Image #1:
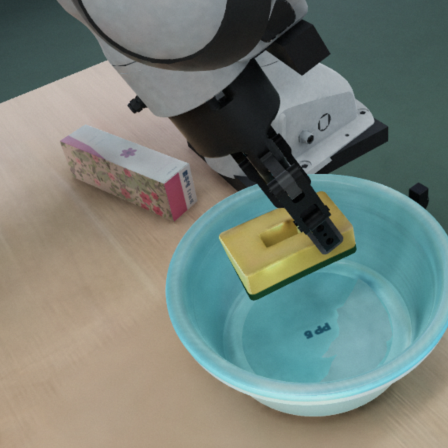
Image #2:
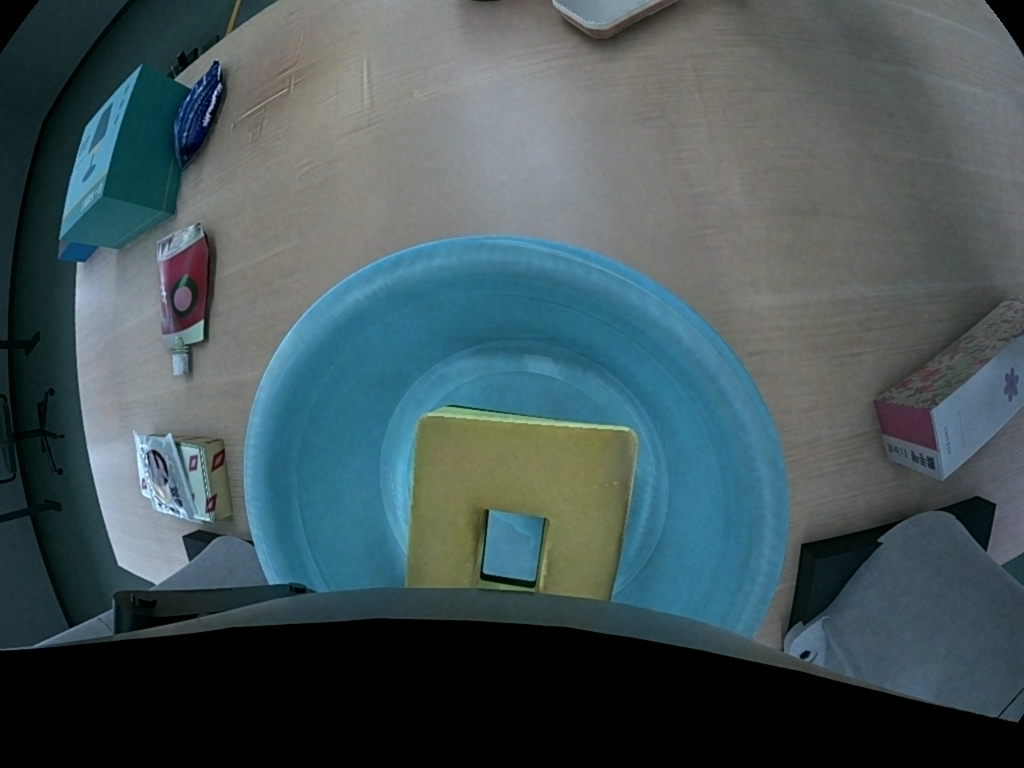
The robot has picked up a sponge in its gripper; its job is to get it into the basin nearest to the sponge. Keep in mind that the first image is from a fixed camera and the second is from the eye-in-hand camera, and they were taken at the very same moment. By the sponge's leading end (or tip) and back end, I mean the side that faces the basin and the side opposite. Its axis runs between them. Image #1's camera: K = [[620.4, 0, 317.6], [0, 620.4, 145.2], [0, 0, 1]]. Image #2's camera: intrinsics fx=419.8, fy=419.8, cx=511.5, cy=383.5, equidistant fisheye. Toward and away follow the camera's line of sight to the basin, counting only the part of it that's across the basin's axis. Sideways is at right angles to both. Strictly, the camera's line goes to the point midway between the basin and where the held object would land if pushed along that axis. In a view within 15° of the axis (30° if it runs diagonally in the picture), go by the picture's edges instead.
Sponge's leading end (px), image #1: [292, 254]
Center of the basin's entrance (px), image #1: [312, 272]
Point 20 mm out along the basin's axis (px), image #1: [310, 255]
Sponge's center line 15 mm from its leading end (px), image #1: [288, 241]
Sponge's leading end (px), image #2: [513, 545]
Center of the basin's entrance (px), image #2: [475, 548]
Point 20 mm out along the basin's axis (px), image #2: [458, 570]
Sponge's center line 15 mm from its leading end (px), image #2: [510, 561]
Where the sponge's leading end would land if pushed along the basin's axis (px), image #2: [519, 534]
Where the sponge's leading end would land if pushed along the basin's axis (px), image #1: [292, 263]

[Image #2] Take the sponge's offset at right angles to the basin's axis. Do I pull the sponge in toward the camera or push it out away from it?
Push it out away from the camera, 16.5 mm.

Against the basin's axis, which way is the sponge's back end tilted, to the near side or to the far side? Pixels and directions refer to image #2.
Near side

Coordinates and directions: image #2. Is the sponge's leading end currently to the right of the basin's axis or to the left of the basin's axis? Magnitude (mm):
12.0 mm right

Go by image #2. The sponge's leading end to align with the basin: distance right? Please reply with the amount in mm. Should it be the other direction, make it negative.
-12.0

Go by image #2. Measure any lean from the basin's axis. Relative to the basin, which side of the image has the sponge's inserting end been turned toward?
Left
